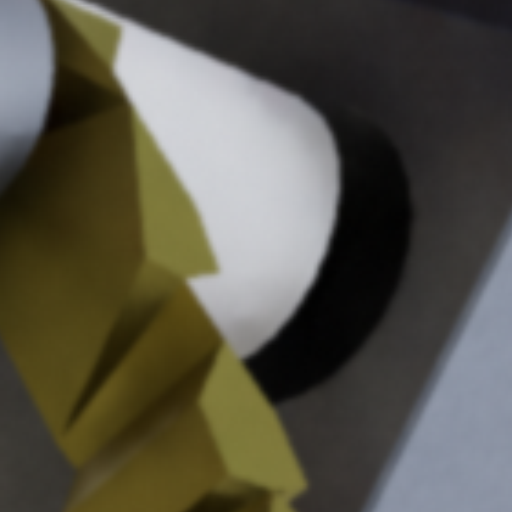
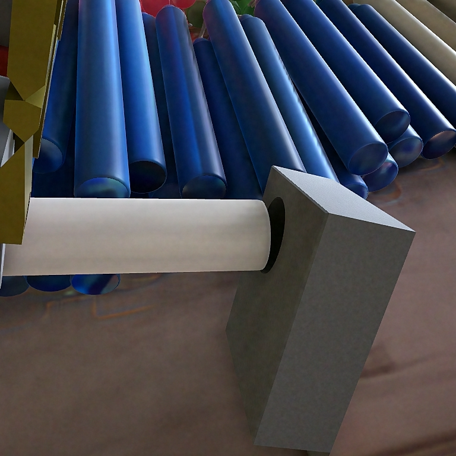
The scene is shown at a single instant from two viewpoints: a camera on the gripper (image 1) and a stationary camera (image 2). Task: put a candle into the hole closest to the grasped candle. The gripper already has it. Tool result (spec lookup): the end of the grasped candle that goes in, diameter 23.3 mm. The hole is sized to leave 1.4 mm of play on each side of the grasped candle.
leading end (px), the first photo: [245, 234]
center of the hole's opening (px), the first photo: [273, 250]
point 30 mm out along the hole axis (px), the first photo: [5, 113]
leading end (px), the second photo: [261, 235]
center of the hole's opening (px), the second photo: [270, 235]
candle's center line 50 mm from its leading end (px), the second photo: [106, 235]
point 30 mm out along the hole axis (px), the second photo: [182, 217]
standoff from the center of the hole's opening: 3 mm
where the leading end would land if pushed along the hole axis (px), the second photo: [269, 236]
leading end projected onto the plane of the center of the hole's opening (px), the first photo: [269, 247]

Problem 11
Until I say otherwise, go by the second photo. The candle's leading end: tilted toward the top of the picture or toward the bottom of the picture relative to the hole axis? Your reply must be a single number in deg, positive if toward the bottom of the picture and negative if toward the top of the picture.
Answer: -11

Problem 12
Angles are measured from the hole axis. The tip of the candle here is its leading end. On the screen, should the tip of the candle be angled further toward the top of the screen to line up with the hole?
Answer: No

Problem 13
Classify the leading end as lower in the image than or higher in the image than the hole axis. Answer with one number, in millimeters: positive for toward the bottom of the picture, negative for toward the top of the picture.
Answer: +1

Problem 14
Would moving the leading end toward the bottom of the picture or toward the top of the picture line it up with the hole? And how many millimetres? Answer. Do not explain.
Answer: up, 1 mm
